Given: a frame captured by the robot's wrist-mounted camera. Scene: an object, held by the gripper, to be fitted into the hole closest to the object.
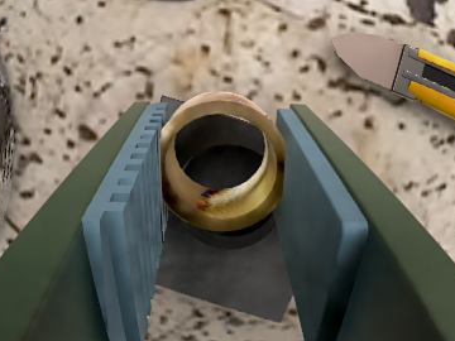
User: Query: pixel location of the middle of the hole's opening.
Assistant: (228, 198)

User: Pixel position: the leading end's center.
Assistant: (219, 147)

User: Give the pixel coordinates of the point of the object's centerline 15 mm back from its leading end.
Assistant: (220, 164)

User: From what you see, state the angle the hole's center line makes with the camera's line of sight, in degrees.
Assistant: 13°

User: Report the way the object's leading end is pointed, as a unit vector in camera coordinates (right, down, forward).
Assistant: [0.01, -0.26, 0.97]

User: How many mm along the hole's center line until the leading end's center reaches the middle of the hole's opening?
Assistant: Unclear when looking along the axis: roughly 0 to 11 mm. A look from the side would settle it.

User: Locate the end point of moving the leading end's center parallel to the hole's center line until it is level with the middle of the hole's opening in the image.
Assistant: (221, 144)

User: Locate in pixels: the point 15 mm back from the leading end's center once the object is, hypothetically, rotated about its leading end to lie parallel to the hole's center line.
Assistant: (214, 154)

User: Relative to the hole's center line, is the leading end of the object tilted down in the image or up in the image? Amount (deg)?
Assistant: up, 8°

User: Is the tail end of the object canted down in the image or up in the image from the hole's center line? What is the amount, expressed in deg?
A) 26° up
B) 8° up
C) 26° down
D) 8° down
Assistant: D

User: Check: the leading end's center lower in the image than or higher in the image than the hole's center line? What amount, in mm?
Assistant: higher, 13.5 mm

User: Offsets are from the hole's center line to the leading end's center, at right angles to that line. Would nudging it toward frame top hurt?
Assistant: Yes
